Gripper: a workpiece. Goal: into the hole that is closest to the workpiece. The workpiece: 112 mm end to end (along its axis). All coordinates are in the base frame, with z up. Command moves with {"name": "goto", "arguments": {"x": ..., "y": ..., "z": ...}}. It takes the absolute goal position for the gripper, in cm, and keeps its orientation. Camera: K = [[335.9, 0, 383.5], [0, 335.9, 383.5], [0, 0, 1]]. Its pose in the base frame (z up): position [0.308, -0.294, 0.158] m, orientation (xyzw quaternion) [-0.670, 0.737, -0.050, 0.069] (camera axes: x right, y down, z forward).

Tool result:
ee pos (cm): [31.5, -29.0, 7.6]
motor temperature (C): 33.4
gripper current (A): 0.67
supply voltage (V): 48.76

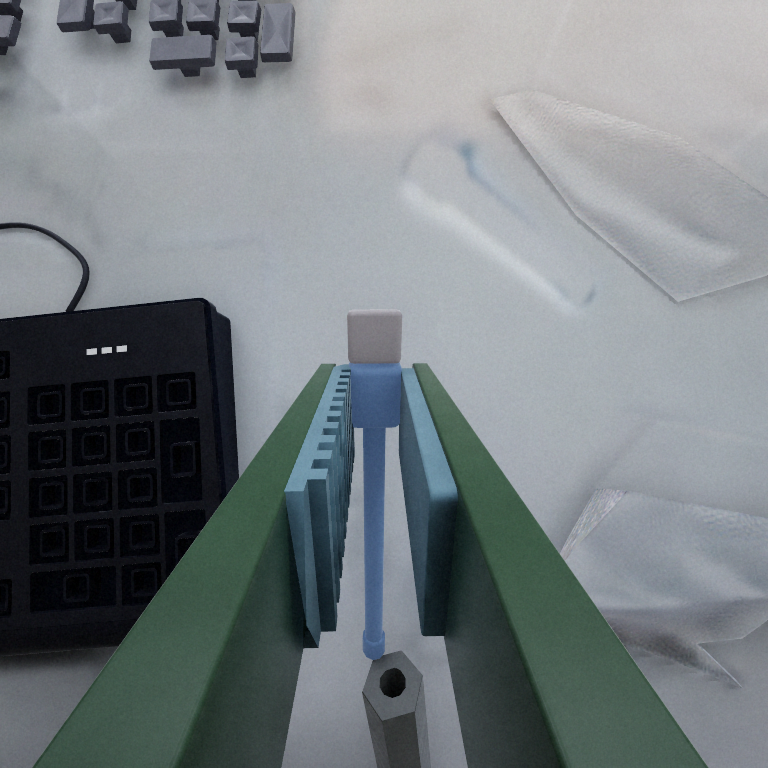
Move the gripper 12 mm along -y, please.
{"name": "goto", "arguments": {"x": 31.5, "y": -30.2, "z": 7.6}}

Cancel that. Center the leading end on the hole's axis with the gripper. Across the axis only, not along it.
{"name": "goto", "arguments": {"x": 31.0, "y": -29.6, "z": 8.4}}
